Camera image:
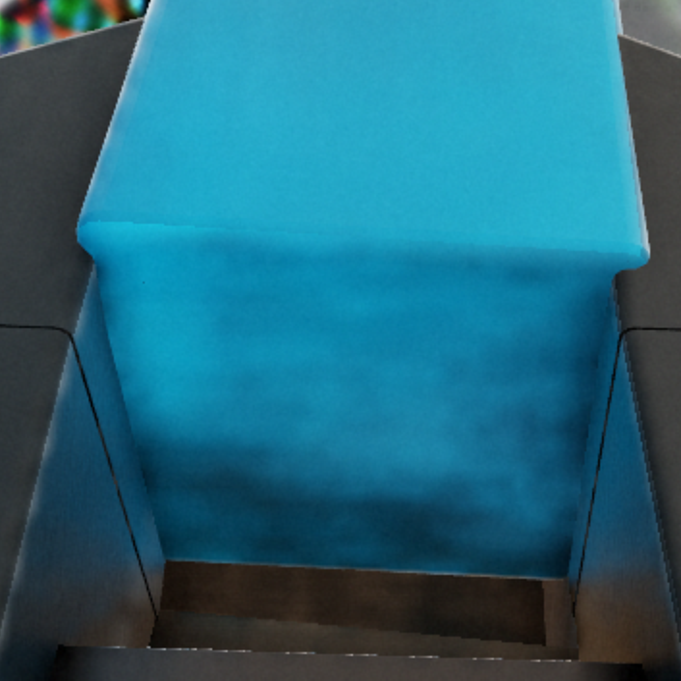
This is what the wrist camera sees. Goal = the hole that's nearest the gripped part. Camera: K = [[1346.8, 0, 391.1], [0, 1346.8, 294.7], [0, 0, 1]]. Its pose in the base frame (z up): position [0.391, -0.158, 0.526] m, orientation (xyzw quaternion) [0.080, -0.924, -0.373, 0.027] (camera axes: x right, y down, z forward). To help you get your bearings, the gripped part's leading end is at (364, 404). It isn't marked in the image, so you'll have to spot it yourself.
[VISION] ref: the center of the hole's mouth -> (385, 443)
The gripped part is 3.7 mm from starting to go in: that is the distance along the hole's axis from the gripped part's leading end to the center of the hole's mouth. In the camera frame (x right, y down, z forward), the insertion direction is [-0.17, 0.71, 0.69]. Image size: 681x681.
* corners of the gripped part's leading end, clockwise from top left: (192, 246), (560, 276), (577, 600), (118, 563)
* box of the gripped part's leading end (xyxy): [118, 246, 577, 600]
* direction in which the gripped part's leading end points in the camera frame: [-0.06, 0.71, 0.70]
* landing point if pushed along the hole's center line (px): (356, 435)
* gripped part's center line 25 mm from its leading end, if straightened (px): (426, 138)
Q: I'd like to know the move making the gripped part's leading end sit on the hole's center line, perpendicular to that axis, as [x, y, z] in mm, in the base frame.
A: [-2.2, 0.0, 0.4]
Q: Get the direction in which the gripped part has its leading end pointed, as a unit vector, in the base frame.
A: [-0.10, 0.99, -0.01]
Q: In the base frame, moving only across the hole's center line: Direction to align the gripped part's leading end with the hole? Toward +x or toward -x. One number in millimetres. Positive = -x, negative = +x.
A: +2.2
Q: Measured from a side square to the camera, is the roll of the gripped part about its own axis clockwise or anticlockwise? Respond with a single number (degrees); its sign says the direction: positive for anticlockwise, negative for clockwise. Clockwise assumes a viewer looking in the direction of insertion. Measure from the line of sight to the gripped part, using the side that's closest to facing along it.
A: -1
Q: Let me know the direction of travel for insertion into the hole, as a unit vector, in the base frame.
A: [0.00, 1.00, 0.00]
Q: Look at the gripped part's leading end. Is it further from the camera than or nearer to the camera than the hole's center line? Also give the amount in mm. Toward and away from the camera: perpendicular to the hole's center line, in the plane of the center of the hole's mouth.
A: further, 0.1 mm
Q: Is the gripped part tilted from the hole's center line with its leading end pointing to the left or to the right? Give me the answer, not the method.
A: right
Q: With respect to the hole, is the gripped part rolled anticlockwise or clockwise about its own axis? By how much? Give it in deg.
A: clockwise, 1°
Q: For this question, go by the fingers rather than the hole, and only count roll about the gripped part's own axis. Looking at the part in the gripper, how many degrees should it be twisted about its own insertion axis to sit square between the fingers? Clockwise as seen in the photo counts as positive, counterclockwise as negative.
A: -3°
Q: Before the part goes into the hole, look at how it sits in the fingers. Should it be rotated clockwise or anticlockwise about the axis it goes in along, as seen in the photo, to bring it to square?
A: It should be rotated anticlockwise.
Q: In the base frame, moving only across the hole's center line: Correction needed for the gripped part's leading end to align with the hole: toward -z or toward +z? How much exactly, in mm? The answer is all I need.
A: +z, 0.4 mm
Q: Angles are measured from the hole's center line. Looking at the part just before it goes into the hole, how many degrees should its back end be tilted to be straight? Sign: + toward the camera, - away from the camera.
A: -2°
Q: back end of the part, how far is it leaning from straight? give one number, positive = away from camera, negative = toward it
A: -2°
